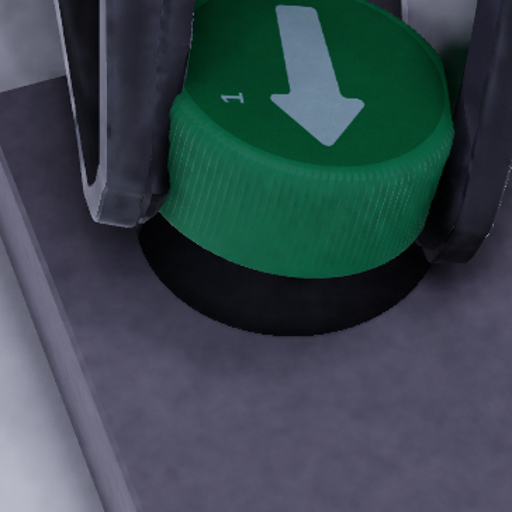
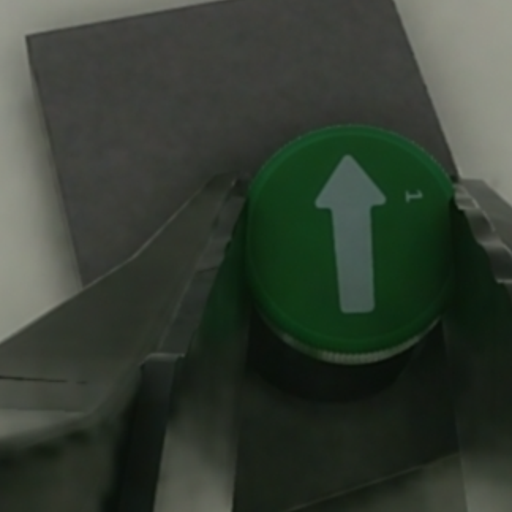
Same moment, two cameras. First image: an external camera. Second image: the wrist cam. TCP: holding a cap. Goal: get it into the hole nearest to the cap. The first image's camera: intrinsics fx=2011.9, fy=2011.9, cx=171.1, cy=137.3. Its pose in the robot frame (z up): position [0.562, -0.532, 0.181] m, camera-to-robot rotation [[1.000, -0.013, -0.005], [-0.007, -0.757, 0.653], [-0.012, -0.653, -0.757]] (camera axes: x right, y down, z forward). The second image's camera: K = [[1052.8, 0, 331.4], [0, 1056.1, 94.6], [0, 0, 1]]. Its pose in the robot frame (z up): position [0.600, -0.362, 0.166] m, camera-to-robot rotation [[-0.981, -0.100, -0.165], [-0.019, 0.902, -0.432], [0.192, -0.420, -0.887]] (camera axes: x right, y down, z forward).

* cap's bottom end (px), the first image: [282, 168]
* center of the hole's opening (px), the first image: [287, 210]
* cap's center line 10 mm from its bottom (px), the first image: [304, 92]
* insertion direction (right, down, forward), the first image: [0.01, 0.65, 0.76]
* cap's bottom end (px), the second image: [350, 251]
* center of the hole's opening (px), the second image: [329, 290]
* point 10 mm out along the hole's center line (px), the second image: [343, 271]
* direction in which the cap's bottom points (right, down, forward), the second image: [-0.01, 0.32, 0.95]
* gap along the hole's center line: 10.1 mm
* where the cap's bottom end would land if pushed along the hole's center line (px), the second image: [335, 271]
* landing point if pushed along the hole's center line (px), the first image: [279, 231]
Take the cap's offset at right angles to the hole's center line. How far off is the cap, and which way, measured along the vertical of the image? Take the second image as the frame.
2.8 mm toward the top
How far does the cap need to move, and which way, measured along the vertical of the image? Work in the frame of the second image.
2.8 mm toward the bottom
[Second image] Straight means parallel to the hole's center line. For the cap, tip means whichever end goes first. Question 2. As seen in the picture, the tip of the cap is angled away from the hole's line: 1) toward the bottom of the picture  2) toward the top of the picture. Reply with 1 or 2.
2
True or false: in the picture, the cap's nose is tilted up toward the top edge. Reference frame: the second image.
True
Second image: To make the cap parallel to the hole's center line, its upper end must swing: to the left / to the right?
right
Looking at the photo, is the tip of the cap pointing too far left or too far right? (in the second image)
It's pointing too far right.
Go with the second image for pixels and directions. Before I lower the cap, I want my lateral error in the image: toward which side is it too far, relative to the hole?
The right.
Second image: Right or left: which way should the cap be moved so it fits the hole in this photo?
left
